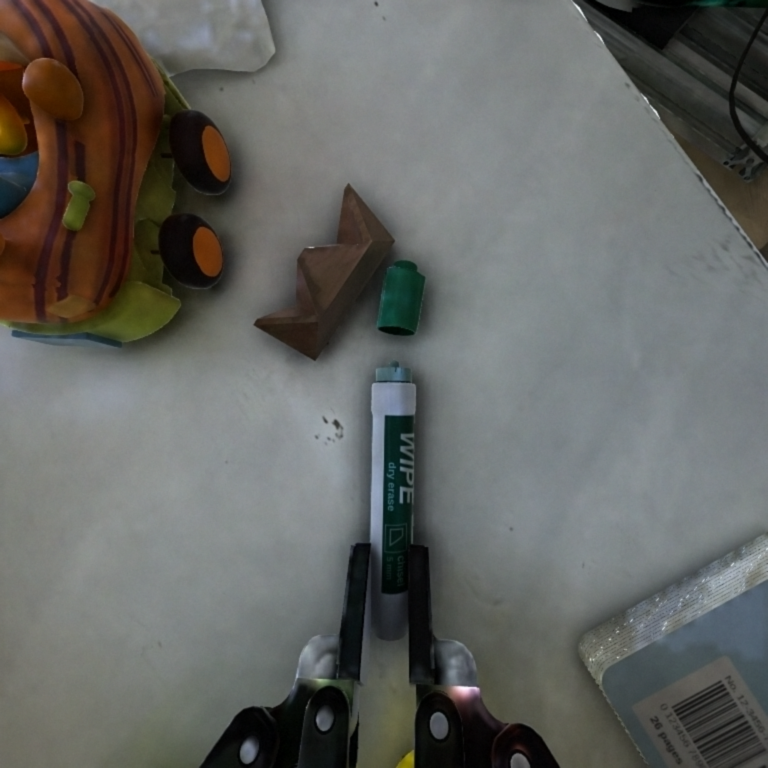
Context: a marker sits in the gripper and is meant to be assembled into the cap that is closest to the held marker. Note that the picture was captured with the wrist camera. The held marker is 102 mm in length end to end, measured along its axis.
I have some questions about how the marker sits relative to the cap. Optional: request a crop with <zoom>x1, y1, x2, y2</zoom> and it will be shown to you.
<zoom>280, 310, 490, 520</zoom>
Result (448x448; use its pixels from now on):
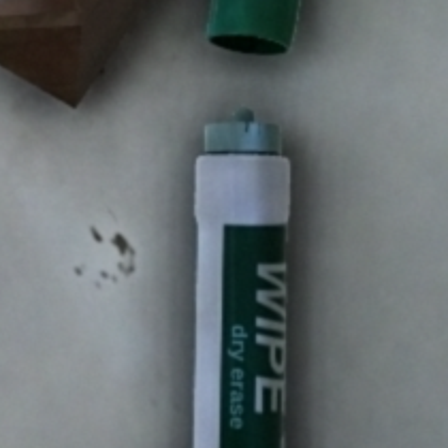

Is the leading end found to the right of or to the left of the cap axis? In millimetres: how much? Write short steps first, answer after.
Leading end at (244, 106), cap at (248, 45)
Gap along the axis ≈ 11.9 mm
Pushed straight in, it lands at (252, 43)
Its miss has a component of 4.0 px right
Scale that way ≈ 5.32 px/mm
Offset = 4.0 / 5.32 = 0.8 mm
Final answer: 0.8 mm right

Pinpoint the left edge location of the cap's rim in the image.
(209, 39)

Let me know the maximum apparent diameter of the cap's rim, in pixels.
78

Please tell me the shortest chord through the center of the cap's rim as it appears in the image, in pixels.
18

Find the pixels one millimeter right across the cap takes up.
5.3

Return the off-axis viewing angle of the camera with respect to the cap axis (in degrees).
77

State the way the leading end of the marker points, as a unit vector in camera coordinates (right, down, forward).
[0.02, -1.00, 0.05]

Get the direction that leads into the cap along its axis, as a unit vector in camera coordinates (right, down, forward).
[0.14, -0.99, 0.05]

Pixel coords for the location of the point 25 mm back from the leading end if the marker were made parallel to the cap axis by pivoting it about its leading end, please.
(225, 240)
